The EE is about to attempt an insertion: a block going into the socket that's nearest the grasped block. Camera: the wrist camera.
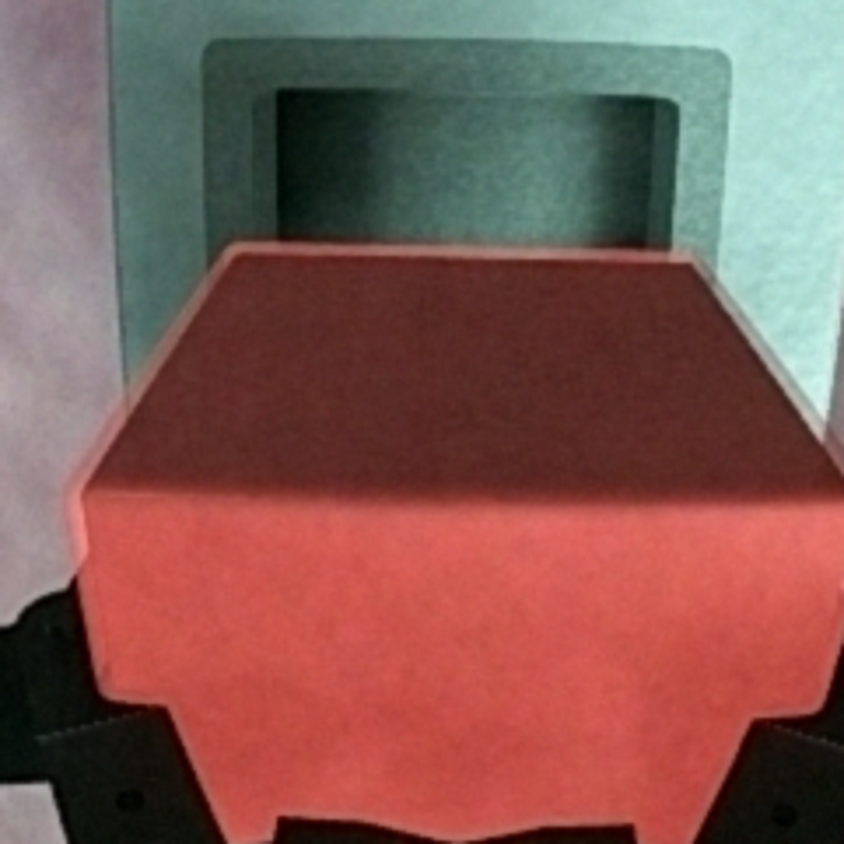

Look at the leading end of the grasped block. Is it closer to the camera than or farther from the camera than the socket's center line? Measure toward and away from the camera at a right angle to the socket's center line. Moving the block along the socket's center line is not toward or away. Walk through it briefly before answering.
Leading end at (458, 460), socket at (461, 300)
Gap along the axis ≈ 25.7 mm
Pushed straight in, it lands at (459, 401)
Its miss has a component of 101.0 px farther from the camera
Scale that way ≈ 5.4 px/mm
Offset = 101.0 / 5.4 = 18.7 mm
=> Farther
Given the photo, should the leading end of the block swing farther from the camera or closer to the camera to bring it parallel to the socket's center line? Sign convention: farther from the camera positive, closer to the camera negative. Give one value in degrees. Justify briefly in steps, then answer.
If it were straight, the block would be seen about 24° from end-on
It's seen about 29° from end-on
Its back end leans 29 - 24 = 5° farther from the camera, so its leading end points closer to the camera
=> +5
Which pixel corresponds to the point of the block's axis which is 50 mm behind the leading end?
(456, 666)
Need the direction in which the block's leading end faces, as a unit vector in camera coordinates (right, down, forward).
[0.07, -0.33, 0.94]
